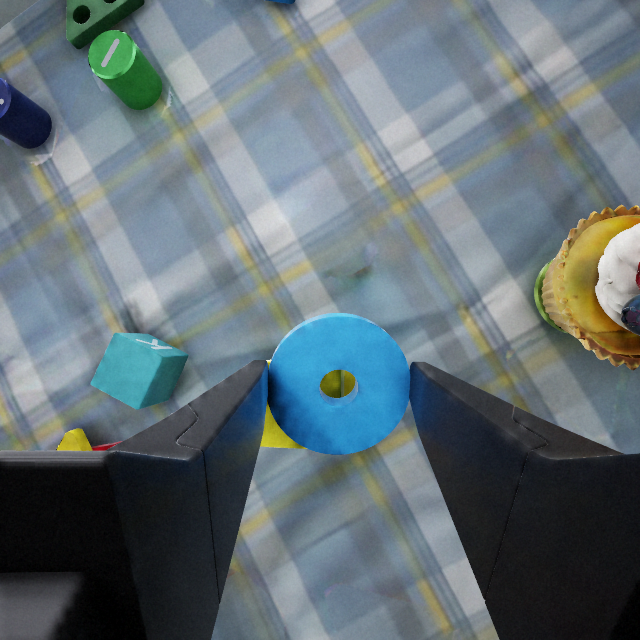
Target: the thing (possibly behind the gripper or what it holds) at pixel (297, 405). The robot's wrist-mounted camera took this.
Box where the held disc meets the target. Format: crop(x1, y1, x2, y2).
crop(220, 200, 530, 510)
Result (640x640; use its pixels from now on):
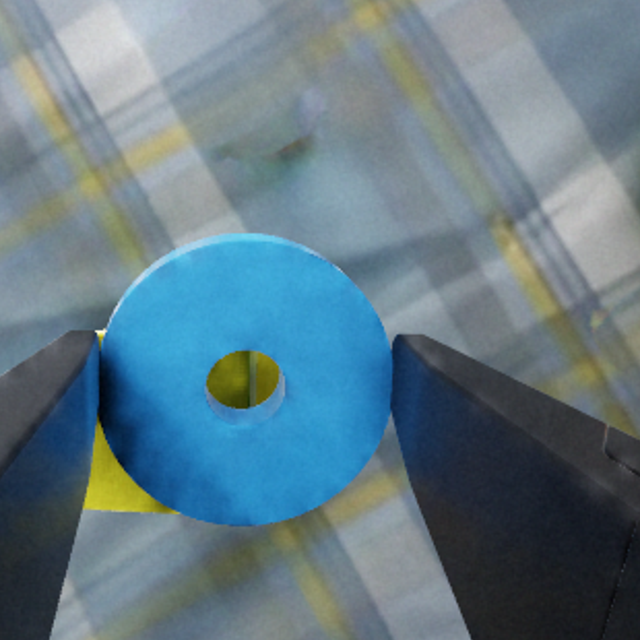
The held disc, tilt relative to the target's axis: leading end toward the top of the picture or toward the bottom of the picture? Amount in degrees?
14 degrees up
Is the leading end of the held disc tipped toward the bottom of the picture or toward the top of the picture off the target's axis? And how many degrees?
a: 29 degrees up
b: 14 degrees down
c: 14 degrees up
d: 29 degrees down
c
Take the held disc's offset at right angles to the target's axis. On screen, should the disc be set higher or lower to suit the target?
lower
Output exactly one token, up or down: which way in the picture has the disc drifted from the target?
up
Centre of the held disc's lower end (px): (241, 371)
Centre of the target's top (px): (160, 424)
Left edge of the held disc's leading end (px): (100, 376)
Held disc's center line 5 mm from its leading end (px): (244, 383)
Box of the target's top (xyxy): [69, 332, 252, 521]
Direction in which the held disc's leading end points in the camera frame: [-0.03, -0.18, 0.98]
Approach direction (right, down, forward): [0.11, 0.06, 0.99]
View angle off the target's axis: 14 degrees
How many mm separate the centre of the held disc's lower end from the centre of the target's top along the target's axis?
Can't tell exactly when looking along the axis: probably 0 to 11 mm. A look from the side would settle it.
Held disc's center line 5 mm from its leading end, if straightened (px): (239, 375)
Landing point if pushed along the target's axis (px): (245, 366)
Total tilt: 16 degrees
